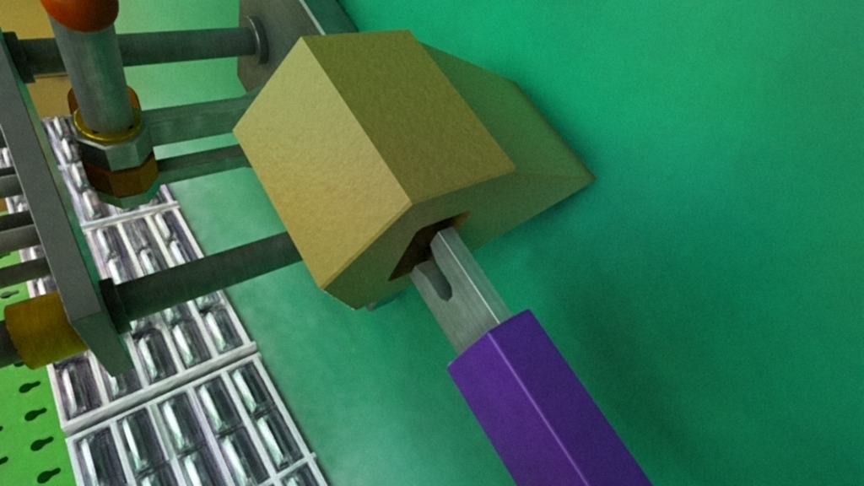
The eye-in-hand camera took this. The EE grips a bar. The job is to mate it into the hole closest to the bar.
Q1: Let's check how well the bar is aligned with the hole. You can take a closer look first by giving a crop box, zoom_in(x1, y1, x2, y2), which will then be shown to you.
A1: zoom_in(300, 106, 680, 486)
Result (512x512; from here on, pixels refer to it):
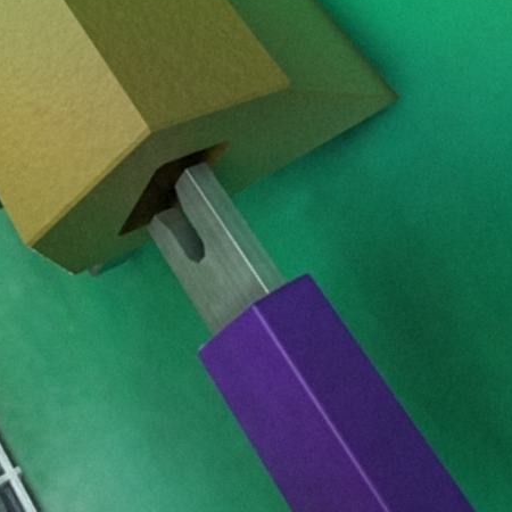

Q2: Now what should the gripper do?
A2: It's lined up and straight, so slide it straight in.

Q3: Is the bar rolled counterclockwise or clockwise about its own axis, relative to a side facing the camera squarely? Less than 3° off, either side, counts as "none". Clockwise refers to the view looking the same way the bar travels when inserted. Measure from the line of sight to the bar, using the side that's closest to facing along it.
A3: Clockwise
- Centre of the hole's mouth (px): x=171, y=190
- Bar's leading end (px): x=173, y=196
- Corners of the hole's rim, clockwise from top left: x=158, y=165, x=233, y=138, x=181, y=210, x=115, y=238
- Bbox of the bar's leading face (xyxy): [145, 160, 205, 228]
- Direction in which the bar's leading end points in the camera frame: [-0.52, -0.79, 0.31]
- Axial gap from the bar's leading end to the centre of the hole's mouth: 1.1 mm
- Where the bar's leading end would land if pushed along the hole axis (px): x=170, y=190
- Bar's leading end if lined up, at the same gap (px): x=175, y=196
